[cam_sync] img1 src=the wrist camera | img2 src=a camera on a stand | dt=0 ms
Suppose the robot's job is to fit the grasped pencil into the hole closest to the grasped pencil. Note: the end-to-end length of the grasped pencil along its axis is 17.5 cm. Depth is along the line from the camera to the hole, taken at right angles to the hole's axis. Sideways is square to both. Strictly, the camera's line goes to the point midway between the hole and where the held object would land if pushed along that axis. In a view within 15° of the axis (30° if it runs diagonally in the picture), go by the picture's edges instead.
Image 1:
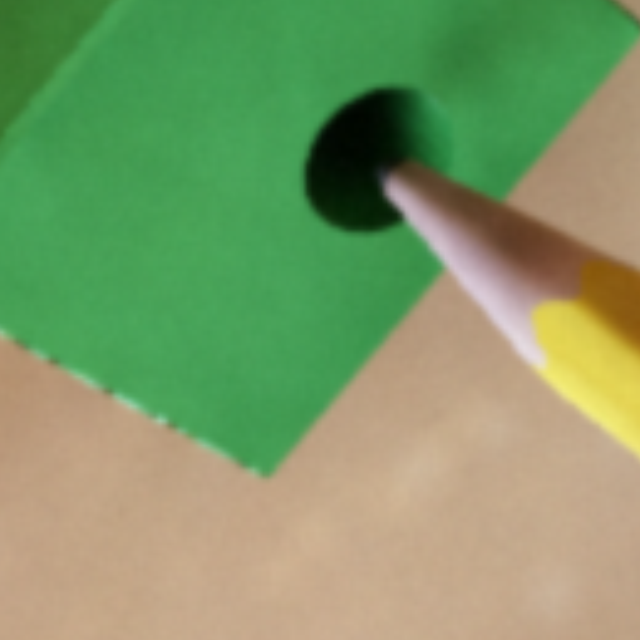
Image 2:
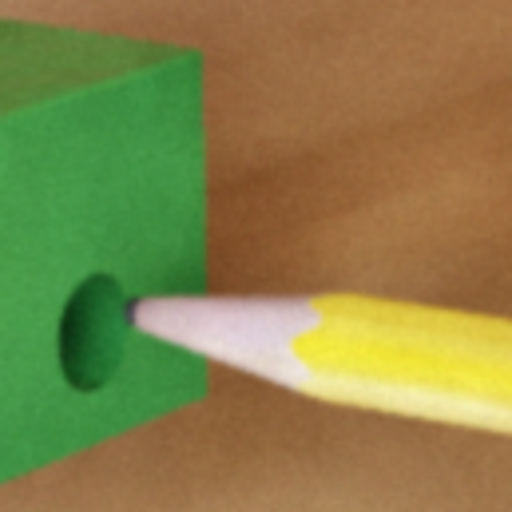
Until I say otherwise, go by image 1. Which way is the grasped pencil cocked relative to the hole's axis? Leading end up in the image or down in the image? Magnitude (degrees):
down, 4.0 degrees
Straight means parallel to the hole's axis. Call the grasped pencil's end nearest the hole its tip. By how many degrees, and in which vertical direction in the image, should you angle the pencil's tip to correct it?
4.0° up
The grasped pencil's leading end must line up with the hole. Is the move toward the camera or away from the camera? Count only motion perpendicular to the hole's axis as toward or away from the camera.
away
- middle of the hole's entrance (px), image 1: (380, 160)
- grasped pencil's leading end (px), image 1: (388, 166)
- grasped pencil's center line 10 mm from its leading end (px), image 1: (512, 265)
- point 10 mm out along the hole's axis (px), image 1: (492, 266)
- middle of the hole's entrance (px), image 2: (94, 332)
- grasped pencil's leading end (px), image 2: (125, 310)
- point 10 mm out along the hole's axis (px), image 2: (207, 356)
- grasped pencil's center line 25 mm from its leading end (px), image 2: (434, 369)
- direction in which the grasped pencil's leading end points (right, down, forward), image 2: [-0.83, -0.17, 0.54]
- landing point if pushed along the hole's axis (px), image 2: (95, 304)
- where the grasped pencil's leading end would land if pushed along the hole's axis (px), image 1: (358, 138)
